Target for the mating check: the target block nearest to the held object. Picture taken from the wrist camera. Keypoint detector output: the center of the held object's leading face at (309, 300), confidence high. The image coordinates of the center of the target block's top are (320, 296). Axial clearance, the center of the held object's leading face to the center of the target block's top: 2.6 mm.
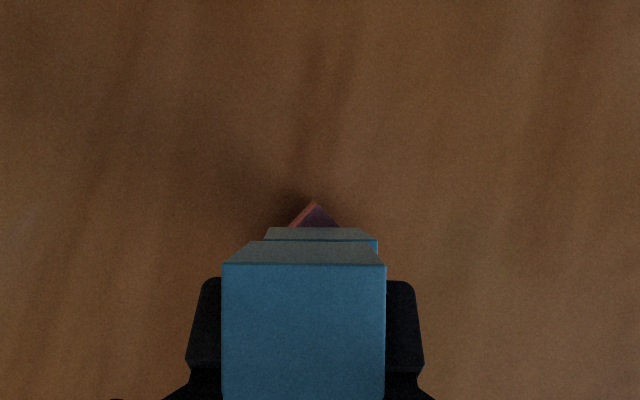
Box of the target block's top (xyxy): [261, 238, 378, 355]
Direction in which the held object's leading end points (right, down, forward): [0.01, -0.04, 1.00]
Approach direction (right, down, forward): [-0.07, -0.04, 1.00]
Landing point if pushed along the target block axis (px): (308, 297)
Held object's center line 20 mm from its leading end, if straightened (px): (313, 326)

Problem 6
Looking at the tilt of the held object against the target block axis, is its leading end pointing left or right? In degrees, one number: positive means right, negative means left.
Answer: 4

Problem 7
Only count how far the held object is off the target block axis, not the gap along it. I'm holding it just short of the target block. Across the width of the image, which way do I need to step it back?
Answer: To the right.

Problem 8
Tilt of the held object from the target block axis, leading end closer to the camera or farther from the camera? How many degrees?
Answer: 1° farther
